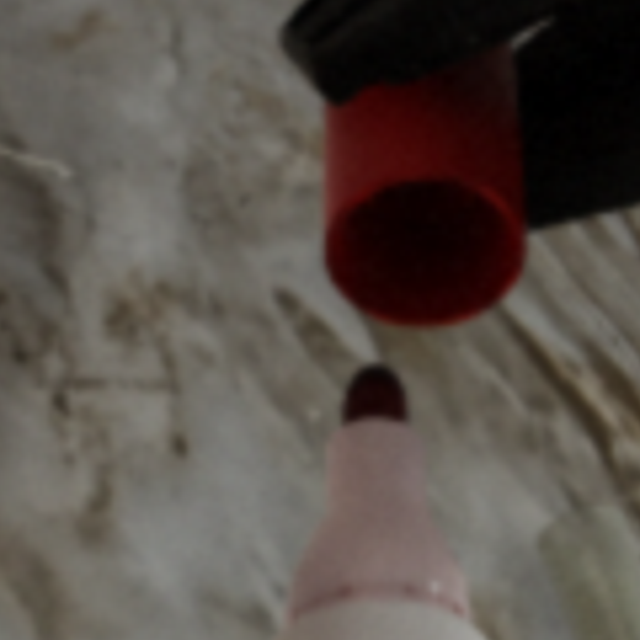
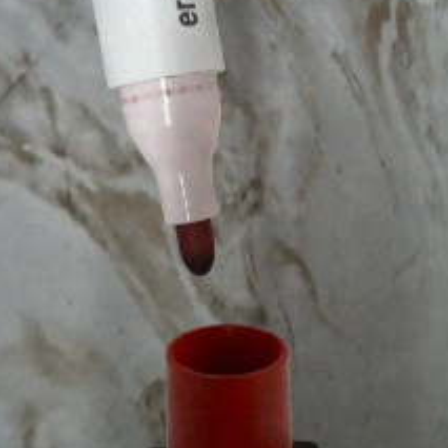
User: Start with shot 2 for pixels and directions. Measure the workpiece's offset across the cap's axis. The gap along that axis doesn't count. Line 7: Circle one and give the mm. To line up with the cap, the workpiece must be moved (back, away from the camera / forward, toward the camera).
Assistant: Forward, toward the camera, 6.4 mm

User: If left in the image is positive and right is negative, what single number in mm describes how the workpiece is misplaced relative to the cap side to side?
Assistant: +3.1 mm

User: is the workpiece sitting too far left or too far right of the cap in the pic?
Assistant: too far left

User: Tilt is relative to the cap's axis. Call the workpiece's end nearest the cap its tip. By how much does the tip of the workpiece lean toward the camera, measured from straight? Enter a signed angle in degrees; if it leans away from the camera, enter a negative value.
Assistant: 5°

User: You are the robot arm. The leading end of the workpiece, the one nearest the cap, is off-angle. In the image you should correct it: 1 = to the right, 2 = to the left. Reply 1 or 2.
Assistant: 2

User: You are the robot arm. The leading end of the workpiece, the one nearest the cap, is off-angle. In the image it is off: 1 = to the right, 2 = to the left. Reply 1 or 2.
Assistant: 1

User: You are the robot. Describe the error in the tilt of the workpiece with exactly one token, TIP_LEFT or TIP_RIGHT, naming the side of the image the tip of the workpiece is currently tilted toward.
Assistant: TIP_RIGHT
